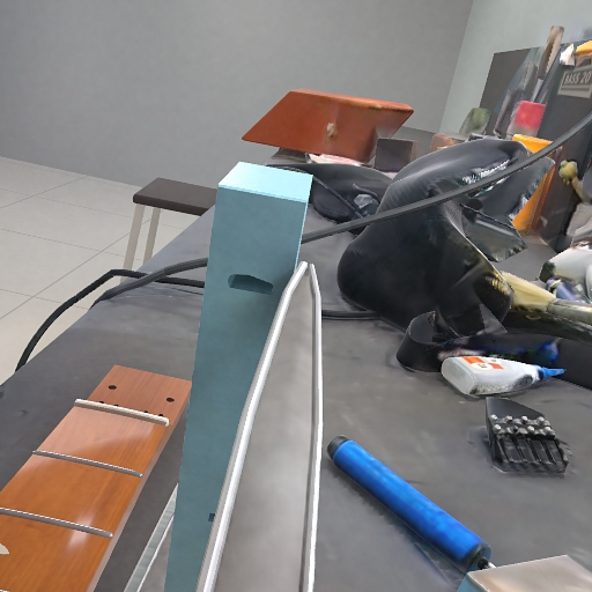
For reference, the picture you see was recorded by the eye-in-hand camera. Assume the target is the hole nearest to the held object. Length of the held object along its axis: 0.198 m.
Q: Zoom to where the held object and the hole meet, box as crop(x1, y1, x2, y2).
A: crop(140, 170, 440, 470)
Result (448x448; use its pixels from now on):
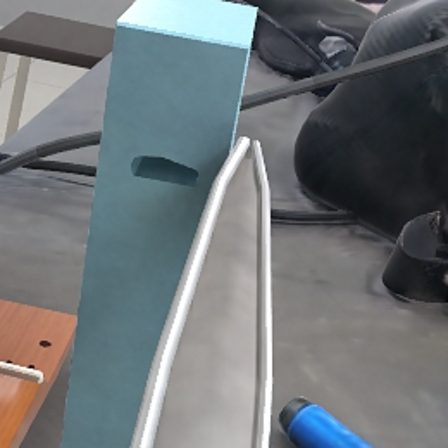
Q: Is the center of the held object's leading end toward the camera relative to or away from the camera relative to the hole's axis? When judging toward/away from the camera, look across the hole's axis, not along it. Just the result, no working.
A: toward
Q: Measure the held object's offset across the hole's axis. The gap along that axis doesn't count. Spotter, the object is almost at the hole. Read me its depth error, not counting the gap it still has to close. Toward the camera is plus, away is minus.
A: +6.4 mm
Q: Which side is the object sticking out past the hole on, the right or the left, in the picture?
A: right
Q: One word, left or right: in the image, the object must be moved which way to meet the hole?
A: left
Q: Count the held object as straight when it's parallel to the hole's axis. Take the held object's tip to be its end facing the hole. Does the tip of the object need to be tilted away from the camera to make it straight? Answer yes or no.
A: yes
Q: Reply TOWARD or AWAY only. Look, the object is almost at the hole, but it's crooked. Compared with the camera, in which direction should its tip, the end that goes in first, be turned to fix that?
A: AWAY
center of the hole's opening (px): (164, 169)
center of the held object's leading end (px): (248, 142)
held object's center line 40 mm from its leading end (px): (217, 345)
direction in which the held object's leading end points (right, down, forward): [0.08, -0.47, 0.88]
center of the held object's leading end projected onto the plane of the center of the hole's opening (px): (248, 140)
